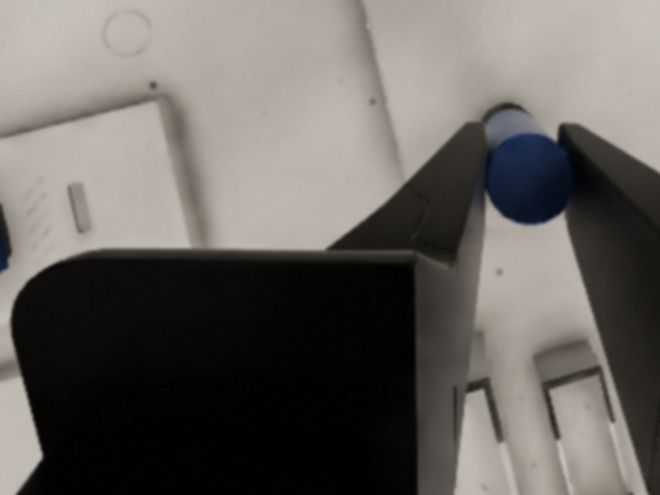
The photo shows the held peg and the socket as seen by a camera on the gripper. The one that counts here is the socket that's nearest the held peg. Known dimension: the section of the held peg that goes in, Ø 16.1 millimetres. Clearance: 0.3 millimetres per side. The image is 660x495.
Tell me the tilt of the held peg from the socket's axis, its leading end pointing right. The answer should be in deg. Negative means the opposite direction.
5
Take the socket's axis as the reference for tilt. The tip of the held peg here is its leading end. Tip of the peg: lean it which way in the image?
Left
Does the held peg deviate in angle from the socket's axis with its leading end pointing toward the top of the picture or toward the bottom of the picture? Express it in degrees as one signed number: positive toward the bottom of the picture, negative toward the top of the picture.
5
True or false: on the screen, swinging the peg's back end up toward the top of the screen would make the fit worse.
True
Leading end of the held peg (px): (511, 138)
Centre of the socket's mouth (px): (507, 132)
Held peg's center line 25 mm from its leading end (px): (518, 153)
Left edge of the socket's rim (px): (478, 132)
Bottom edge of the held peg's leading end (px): (511, 168)
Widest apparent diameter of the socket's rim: 58 px
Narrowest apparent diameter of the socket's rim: 57 px
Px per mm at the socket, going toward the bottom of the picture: 3.4
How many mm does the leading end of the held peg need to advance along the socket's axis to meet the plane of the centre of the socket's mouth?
Can't tell exactly when looking along the axis: roughly 0 to 13 mm. A side view would help.
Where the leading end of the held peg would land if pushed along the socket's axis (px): (507, 132)
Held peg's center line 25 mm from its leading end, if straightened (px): (528, 163)
